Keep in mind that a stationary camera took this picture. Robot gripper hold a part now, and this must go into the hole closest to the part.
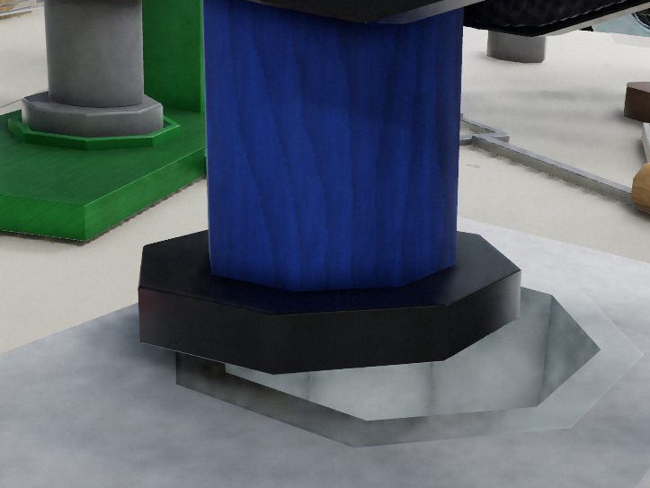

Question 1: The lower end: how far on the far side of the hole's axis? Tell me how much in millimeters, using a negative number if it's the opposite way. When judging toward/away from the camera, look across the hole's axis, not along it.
-1.7
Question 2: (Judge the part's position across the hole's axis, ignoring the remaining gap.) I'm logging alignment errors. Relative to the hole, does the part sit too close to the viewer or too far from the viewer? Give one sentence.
It sits too close to the viewer.
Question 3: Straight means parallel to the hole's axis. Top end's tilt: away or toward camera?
away
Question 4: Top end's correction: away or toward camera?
toward
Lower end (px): (331, 307)
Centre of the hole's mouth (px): (410, 328)
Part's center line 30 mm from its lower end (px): (332, 79)
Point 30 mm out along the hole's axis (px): (424, 113)
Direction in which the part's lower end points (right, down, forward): [-0.06, 0.97, 0.23]
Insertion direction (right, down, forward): [-0.11, 0.95, 0.30]
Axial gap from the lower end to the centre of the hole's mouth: 3.4 mm
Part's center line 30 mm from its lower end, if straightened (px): (340, 82)
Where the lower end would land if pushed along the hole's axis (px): (331, 331)
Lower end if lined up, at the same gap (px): (412, 305)
